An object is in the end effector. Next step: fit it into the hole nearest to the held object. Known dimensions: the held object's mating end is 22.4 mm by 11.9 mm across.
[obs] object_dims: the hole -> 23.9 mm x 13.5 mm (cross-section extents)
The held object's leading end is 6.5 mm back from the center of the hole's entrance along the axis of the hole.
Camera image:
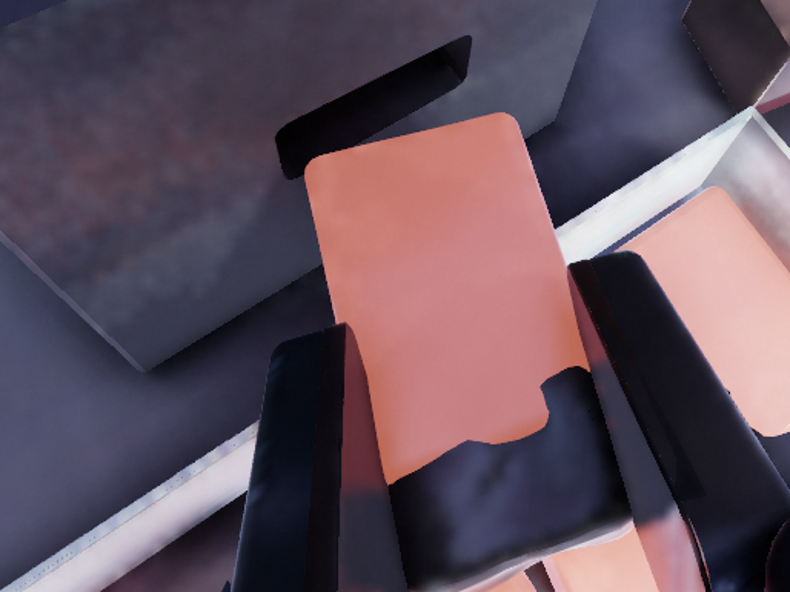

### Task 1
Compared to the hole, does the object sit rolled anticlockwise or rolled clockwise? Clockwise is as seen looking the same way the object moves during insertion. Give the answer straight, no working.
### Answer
Anticlockwise
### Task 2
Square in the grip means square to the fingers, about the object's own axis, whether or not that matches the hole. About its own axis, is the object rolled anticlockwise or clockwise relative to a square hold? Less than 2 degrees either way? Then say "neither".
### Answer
neither
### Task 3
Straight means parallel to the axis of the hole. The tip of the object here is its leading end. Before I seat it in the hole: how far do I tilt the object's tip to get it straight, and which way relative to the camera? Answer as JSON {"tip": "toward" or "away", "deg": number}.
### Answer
{"tip": "toward", "deg": 11}
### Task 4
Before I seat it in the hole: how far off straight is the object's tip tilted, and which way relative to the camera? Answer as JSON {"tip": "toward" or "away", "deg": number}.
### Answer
{"tip": "away", "deg": 11}
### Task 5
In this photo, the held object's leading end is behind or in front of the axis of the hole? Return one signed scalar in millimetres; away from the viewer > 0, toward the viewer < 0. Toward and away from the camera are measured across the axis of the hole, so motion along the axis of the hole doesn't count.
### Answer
+1
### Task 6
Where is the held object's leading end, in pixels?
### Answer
(415, 151)
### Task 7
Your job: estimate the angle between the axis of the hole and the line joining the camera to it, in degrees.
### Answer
67 degrees
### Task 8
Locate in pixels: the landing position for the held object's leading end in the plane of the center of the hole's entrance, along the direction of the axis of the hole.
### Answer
(381, 106)
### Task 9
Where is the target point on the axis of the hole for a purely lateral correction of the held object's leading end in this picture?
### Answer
(413, 150)
